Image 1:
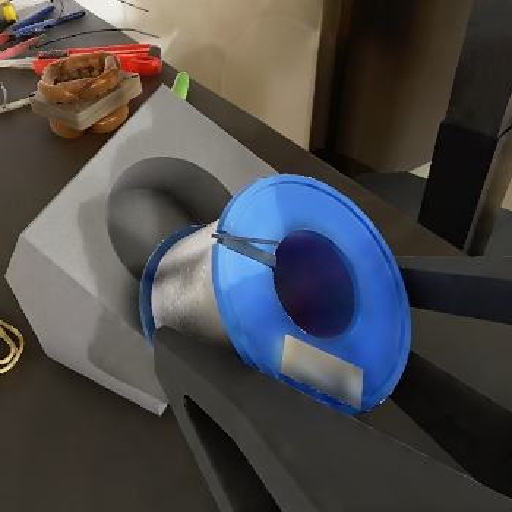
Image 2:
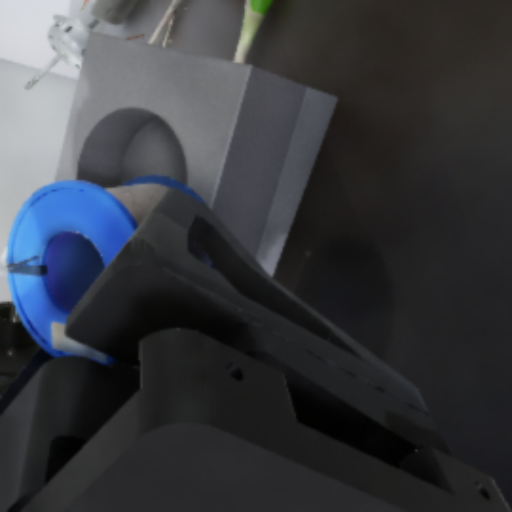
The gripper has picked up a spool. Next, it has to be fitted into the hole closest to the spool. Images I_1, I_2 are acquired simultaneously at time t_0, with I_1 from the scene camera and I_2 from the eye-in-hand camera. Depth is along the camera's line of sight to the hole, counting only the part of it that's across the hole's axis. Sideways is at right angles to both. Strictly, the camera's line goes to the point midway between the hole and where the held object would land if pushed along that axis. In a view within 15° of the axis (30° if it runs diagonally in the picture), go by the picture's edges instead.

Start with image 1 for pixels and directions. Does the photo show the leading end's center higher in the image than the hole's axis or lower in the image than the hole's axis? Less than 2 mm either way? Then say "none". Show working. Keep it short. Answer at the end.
Leading end at (214, 306), hole at (179, 223)
Gap along the axis ≈ 2.9 mm
Pushed straight in, it lands at (209, 308)
Its miss has a component of 87.2 px toward the bottom of the picture
Scale that way ≈ 3.4 px/mm
Offset = 87.2 / 3.4 = 25.6 mm
Answer: Lower
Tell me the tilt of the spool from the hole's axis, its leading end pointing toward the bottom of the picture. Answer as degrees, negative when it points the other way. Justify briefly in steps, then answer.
Leading end at (214, 306)
30 mm back along its center line: (283, 290)
If it were straight, that would be at (276, 278)
The difference has a component of 13.7 px toward the bottom of the picture
At about 4.66 px/mm, that's 13.7 / 4.66 = 2.9 mm
Its tail end leans asin(2.9 / 30) = 6° that way, so its leading end points toward the top of the picture
Answer: -6
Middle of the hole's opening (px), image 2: (127, 178)
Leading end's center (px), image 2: (157, 247)
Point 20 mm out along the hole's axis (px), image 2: (87, 177)
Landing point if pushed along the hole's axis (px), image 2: (162, 246)
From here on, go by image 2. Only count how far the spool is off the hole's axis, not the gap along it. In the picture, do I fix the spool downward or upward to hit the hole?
Fix it upward in the picture.
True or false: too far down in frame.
True
